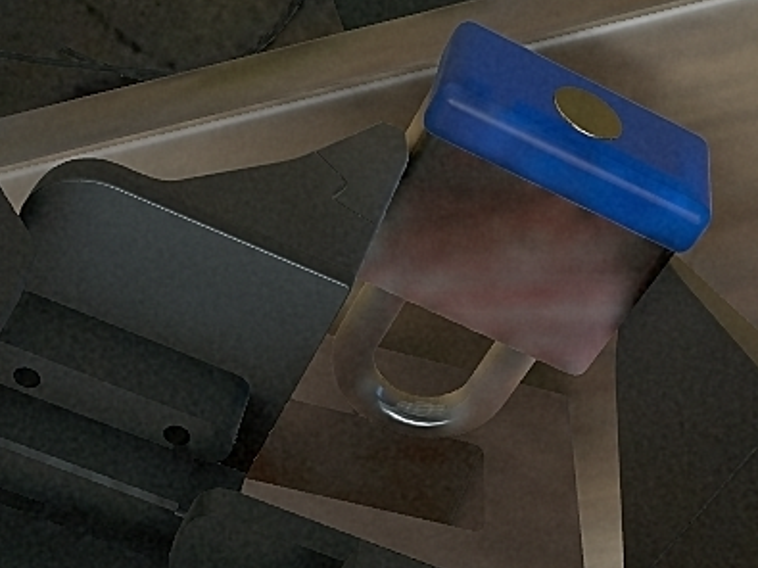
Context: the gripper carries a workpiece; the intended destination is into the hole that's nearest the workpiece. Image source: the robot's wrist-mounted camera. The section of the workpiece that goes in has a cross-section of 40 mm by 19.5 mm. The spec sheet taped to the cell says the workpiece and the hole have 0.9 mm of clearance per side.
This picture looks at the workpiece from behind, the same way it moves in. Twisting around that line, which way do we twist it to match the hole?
Counterclockwise.

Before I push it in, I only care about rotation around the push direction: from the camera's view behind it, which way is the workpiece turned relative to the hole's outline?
Clockwise

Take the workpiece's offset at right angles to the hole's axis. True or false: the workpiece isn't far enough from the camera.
False

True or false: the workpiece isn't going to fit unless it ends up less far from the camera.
True

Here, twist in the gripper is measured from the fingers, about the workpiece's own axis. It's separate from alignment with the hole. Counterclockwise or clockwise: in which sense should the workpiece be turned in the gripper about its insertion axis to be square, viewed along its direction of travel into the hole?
Counterclockwise

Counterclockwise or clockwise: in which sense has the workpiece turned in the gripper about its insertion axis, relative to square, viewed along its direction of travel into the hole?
Clockwise

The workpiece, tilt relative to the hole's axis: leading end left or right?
Left

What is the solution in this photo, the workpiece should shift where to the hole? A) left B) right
A

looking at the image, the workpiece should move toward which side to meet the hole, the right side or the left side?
the left side

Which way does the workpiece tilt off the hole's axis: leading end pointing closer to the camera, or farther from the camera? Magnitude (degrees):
Farther, 5 degrees

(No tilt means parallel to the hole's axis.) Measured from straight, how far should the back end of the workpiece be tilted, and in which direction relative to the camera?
5°, away from the camera
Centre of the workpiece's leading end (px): (385, 422)
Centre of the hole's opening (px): (366, 459)
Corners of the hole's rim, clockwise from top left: (252, 389), (483, 446), (484, 533), (233, 475)
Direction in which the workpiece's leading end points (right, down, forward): [-0.46, 0.71, 0.54]
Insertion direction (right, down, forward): [-0.33, 0.82, 0.47]
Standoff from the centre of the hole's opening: 4.9 mm
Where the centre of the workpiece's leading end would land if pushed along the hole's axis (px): (377, 443)
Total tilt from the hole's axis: 10 degrees
